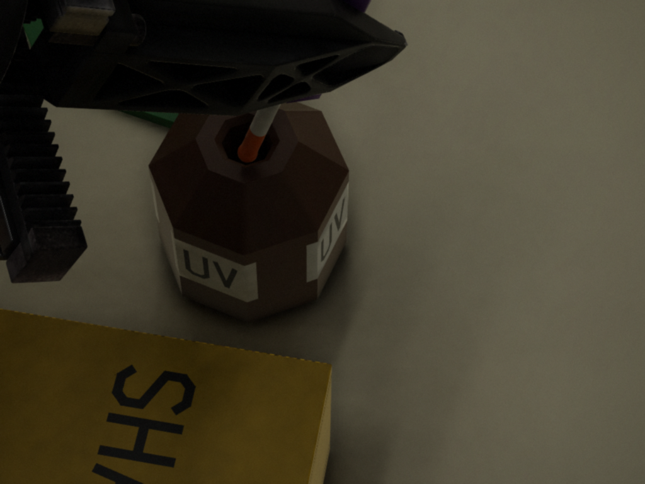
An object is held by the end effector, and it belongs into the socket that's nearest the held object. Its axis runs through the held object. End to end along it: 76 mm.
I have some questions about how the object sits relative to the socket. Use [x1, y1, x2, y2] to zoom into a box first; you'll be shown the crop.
[180, 80, 360, 260]
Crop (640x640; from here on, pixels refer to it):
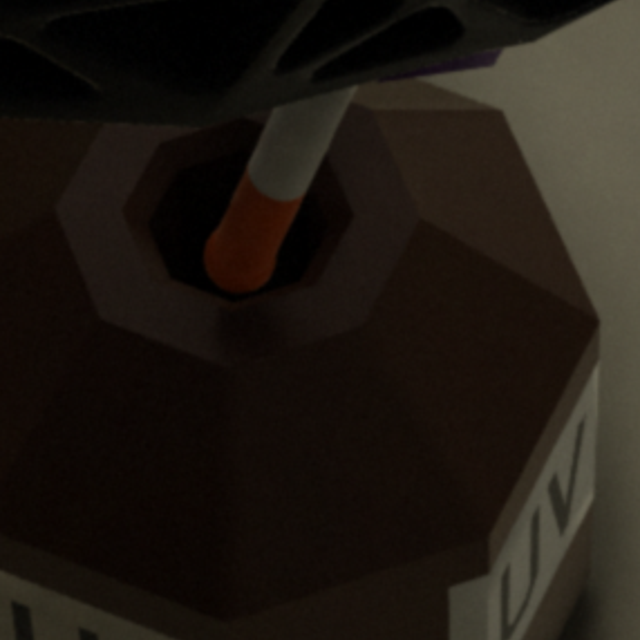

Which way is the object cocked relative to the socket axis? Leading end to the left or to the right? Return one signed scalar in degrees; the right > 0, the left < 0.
-16

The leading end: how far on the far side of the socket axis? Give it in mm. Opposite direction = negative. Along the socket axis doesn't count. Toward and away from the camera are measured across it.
-6

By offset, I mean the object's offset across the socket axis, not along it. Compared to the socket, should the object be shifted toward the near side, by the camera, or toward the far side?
Toward the far side, 6 mm.
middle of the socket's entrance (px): [237, 213]
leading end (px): [230, 276]
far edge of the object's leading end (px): [229, 248]
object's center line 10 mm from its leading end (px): [270, 191]
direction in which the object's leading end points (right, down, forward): [-0.29, 0.49, 0.82]
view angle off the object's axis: 36 deg
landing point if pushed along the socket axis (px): [232, 297]
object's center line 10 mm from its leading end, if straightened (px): [225, 189]
